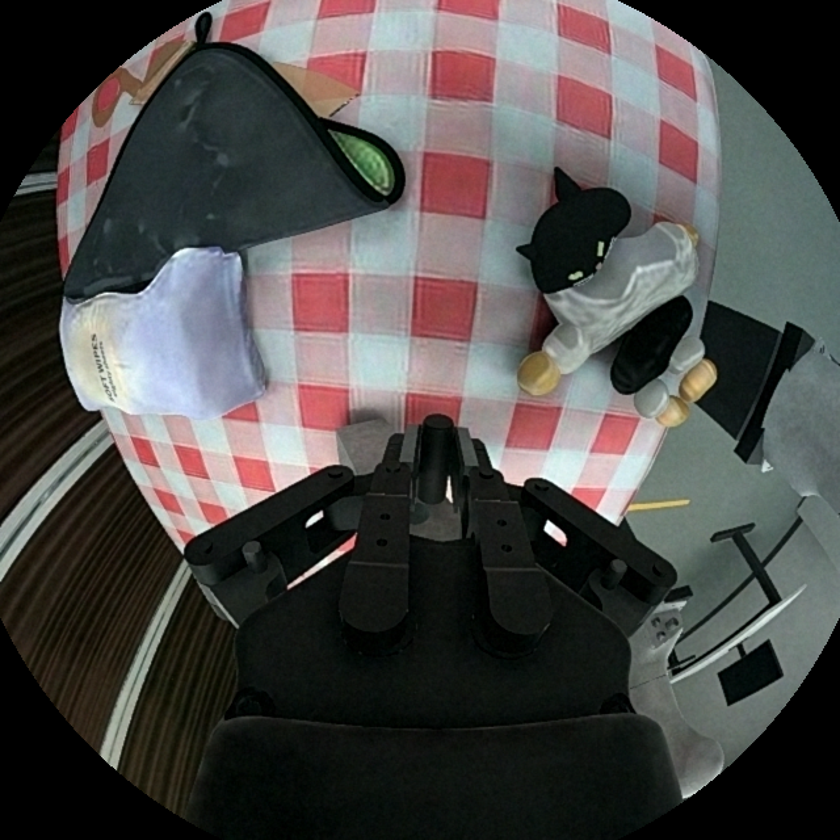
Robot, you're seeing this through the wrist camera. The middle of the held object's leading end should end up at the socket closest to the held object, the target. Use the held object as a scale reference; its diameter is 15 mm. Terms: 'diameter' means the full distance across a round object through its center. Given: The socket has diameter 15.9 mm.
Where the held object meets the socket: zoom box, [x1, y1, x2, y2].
[360, 400, 540, 580]
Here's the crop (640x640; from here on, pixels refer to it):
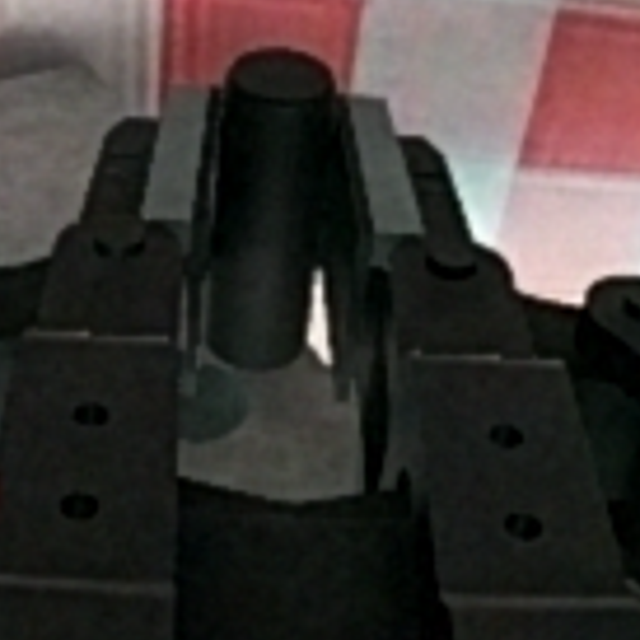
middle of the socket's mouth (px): (195, 400)
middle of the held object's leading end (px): (255, 334)
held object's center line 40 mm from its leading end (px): (280, 91)
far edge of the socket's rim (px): (198, 362)
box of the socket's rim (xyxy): [140, 361, 249, 442]
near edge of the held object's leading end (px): (253, 372)
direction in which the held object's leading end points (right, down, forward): [-0.05, 0.86, 0.50]
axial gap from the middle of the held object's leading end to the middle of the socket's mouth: 11.2 mm
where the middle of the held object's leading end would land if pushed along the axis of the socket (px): (250, 388)
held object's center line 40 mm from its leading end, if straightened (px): (277, 94)

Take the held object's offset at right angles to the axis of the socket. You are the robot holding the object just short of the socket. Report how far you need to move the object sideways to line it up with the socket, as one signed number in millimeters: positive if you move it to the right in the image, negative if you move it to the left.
-7.9 mm

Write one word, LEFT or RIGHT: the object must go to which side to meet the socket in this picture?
LEFT

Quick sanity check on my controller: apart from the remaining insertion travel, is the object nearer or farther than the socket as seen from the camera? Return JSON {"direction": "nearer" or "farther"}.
{"direction": "farther"}

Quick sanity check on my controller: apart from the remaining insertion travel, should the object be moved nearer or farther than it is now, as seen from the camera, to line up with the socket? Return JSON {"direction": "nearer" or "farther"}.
{"direction": "nearer"}
